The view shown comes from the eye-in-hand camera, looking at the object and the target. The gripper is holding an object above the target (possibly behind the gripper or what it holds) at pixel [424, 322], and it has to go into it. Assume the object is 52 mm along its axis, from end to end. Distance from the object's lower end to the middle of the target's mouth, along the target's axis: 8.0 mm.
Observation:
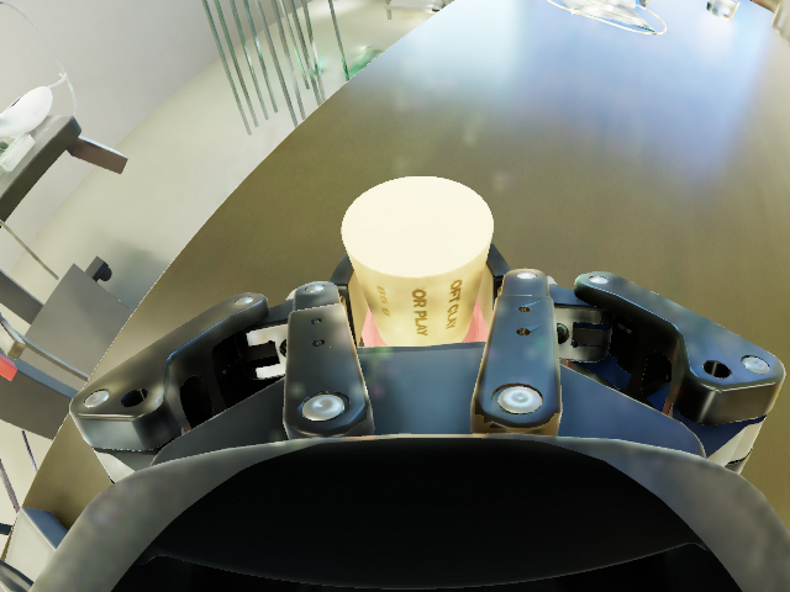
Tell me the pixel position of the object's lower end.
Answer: (423, 318)

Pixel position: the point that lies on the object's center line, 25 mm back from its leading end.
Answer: (420, 278)

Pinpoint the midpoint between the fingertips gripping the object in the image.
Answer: (421, 271)

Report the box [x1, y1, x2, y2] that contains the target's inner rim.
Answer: [370, 276, 478, 373]

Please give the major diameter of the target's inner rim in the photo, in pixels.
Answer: 108 px

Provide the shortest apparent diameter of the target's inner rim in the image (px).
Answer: 96 px

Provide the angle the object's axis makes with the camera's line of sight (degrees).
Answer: 35 degrees

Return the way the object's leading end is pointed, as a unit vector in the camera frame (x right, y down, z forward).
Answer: [0.09, 0.62, 0.78]

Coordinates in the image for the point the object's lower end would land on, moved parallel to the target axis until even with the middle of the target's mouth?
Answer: (423, 327)

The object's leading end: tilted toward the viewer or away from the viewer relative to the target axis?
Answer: toward

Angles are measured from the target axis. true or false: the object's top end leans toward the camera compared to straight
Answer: false

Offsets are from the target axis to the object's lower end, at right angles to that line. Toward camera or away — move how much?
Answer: 2.5 mm away from the camera.

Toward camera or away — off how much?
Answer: 2.5 mm toward the camera.

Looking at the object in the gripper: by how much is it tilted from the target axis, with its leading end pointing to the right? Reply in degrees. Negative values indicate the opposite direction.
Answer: 0
